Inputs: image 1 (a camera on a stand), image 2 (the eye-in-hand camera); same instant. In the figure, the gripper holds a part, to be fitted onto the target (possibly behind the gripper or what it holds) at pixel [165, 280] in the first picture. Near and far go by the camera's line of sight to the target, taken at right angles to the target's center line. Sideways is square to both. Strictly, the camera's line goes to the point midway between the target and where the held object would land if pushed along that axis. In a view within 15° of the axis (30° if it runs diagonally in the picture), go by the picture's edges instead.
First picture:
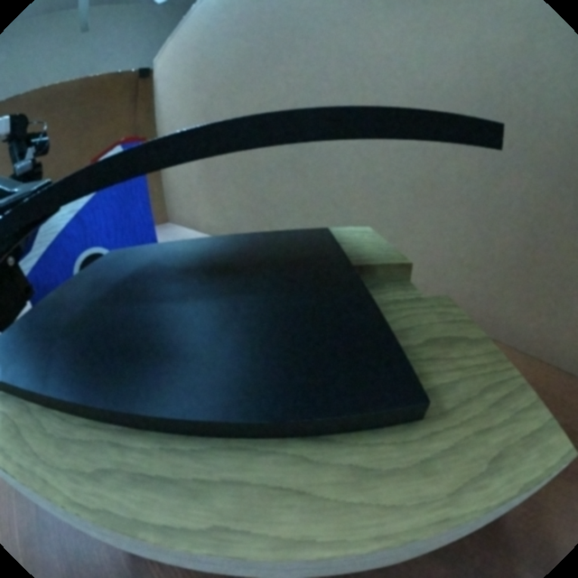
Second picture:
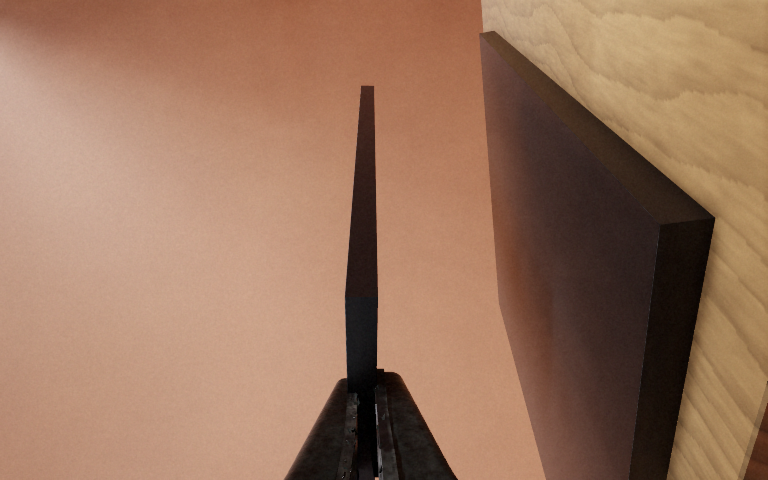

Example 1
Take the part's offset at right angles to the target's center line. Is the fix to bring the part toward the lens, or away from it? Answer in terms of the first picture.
Toward the lens, 6.9 mm.
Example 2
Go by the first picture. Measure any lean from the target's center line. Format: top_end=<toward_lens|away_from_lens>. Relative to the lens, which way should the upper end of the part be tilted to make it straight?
top_end=away_from_lens
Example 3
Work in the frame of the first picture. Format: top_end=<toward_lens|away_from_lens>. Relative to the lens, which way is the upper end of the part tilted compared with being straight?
top_end=toward_lens
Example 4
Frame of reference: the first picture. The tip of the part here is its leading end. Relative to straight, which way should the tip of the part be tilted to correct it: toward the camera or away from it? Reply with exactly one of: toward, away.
toward
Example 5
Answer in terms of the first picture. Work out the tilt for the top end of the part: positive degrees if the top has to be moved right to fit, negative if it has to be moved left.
+7°
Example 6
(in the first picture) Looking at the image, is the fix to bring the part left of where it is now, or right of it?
The fix is to bring it left.
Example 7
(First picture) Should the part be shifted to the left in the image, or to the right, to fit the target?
It should be shifted to the left.
